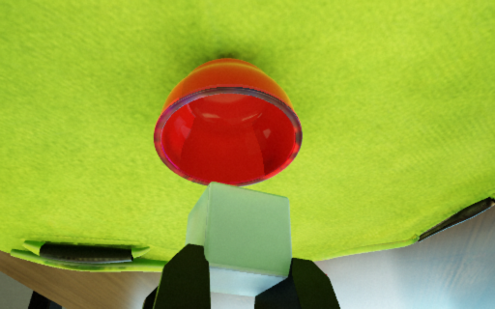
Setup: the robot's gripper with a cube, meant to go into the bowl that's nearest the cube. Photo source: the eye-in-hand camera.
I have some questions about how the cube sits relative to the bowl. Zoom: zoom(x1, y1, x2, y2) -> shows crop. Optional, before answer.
zoom(90, 19, 380, 309)
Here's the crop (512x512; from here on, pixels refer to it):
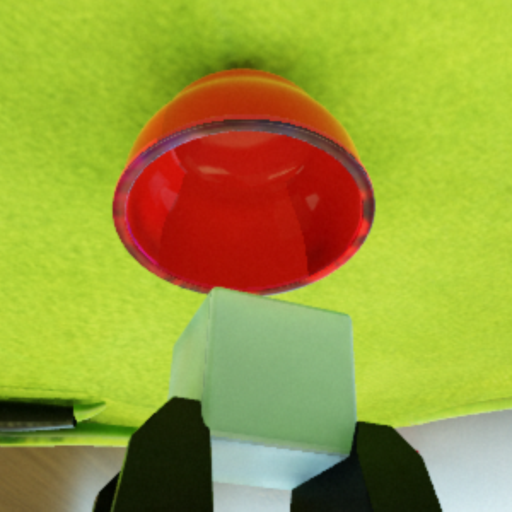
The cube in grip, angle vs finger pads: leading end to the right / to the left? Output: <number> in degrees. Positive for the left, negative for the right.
-0.1
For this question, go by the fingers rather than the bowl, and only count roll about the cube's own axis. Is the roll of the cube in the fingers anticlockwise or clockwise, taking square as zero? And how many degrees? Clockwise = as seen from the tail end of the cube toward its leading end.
Anticlockwise, 0.8 degrees
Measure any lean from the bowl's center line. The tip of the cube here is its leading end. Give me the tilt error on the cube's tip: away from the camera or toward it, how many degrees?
Toward the camera, 7.2°
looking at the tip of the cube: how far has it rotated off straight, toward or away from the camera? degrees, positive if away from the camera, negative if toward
-7.2°
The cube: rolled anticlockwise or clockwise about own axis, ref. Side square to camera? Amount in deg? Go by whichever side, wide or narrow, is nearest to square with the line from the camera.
Clockwise, 20.3 degrees
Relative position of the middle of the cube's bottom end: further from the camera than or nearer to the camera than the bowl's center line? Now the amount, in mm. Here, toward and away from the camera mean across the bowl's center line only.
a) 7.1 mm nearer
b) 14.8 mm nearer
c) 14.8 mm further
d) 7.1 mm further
d
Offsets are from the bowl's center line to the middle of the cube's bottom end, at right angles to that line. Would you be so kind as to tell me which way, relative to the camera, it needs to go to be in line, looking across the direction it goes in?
Toward the camera
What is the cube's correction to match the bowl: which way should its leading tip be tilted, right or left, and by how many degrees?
Left, 3.6 degrees
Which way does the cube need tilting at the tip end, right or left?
Left
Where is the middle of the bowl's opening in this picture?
[245, 222]
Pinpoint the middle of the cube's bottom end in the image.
[259, 327]
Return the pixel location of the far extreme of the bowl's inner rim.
[248, 291]
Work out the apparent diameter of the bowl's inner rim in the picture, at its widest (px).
236 px
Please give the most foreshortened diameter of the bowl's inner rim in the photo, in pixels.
159 px
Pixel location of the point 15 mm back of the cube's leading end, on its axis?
[256, 412]
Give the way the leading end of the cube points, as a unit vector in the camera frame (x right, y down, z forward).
[0.01, -0.83, 0.55]
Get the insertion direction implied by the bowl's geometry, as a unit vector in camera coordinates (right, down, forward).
[-0.05, -0.76, 0.65]
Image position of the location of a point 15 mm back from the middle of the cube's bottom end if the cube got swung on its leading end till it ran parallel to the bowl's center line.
[262, 408]
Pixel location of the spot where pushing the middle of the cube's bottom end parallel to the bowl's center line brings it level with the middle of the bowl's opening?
[255, 247]
